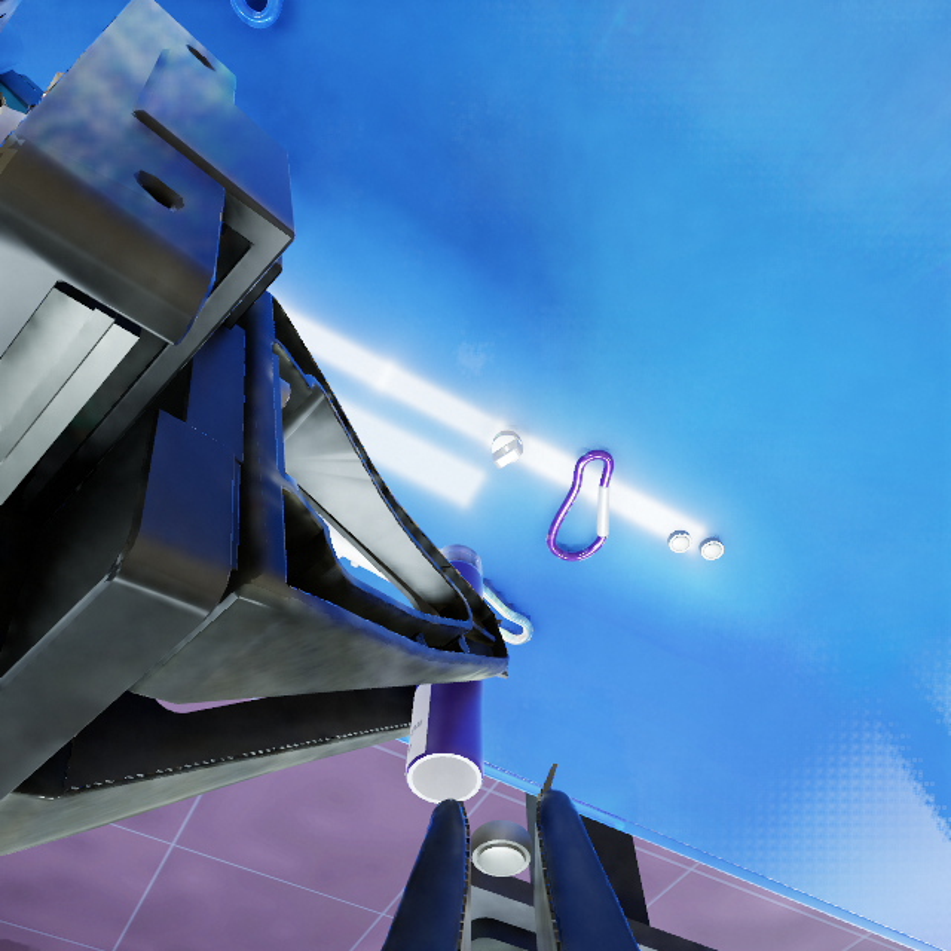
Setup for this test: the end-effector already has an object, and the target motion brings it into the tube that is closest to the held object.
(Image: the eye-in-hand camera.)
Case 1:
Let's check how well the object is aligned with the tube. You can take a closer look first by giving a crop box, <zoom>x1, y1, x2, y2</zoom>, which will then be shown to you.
<zoom>360, 670, 620, 930</zoom>
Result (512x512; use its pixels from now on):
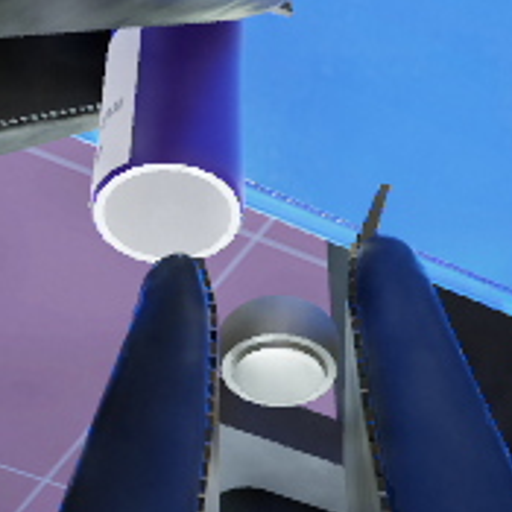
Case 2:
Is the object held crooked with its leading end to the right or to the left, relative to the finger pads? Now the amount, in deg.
0 deg
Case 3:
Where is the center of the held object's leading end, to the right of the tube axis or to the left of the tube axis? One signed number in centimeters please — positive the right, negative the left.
0.9
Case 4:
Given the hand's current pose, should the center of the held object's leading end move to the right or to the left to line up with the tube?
Left
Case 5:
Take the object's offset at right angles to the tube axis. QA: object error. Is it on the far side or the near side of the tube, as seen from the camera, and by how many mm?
Near side, 4 mm
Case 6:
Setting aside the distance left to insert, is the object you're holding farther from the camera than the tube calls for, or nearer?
Nearer
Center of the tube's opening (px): (167, 213)
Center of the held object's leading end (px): (278, 331)
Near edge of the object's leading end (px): (280, 292)
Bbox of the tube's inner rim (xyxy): [103, 169, 231, 255]
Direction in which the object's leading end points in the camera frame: [0.02, -0.46, 0.89]
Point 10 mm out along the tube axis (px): (159, 326)
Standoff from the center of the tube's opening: 1.3 cm
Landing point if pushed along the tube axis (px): (276, 187)
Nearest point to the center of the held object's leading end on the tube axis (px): (157, 358)
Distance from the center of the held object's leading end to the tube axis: 1.0 cm
